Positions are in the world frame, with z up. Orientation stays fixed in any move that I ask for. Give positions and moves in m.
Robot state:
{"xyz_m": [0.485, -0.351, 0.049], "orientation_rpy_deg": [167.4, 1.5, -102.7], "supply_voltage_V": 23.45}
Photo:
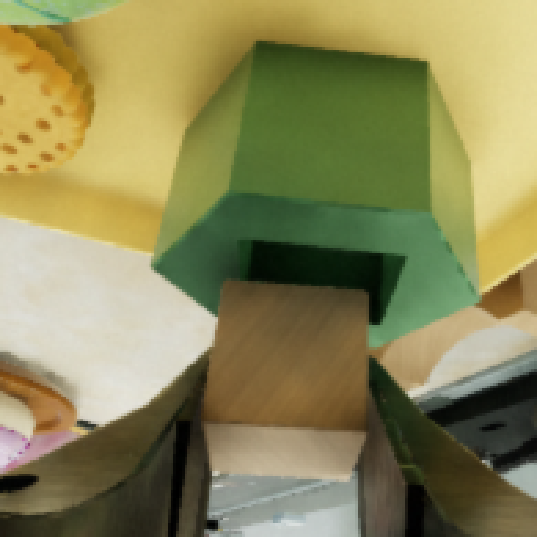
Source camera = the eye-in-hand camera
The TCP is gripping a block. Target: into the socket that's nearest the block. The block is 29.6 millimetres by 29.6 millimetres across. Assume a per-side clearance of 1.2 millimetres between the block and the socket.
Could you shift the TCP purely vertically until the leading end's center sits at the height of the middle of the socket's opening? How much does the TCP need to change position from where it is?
[0.000, 0.000, -0.003]
